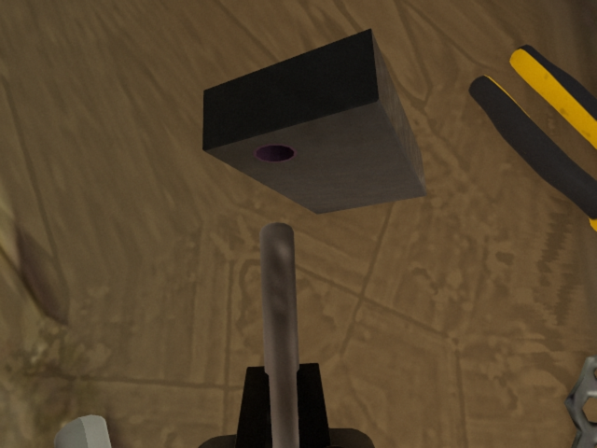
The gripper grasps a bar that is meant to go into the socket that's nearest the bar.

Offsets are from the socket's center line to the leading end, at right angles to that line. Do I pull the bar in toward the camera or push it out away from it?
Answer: Push it out away from the camera, 2.4 mm.
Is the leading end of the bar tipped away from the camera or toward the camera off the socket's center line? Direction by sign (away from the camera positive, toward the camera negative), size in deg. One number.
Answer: -12.3
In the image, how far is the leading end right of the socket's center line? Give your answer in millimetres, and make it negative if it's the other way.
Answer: -0.5
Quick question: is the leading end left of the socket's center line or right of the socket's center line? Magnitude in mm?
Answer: left, 0.5 mm
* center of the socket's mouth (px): (275, 153)
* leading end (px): (275, 222)
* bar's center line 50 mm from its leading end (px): (283, 366)
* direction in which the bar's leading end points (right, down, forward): [-0.05, -1.00, 0.03]
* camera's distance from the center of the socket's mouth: 14.1 cm
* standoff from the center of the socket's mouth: 27.0 mm
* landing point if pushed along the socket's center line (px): (273, 150)
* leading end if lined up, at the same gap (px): (277, 223)
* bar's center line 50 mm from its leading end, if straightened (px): (280, 375)
